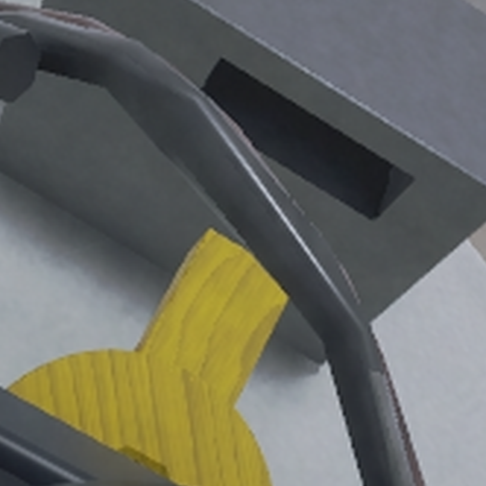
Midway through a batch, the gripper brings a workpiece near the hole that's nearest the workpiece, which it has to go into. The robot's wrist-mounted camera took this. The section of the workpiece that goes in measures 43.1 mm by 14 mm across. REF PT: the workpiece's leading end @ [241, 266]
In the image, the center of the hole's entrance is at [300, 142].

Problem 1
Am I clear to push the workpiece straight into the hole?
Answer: No. Tilt the workpiece's tail end 3° right and 16° closer to the camera, pivoting on its leading end. Move the workpiece 2.3 mm closer to the camera. Then push it straight in.
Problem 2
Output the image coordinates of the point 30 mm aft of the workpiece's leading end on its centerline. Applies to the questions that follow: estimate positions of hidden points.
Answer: [165, 409]
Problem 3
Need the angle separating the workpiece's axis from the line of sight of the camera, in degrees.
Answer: 66°
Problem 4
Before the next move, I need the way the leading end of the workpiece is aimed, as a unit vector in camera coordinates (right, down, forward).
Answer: [0.45, -0.82, 0.36]
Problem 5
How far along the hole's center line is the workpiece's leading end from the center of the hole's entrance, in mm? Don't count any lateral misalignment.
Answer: 33.5 mm
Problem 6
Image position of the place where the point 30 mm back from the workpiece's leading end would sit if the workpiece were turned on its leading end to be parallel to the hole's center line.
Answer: [182, 395]
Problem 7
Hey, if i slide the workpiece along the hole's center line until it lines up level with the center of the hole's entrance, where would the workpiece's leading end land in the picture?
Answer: [294, 149]
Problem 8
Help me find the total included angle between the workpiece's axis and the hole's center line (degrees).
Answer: 16°
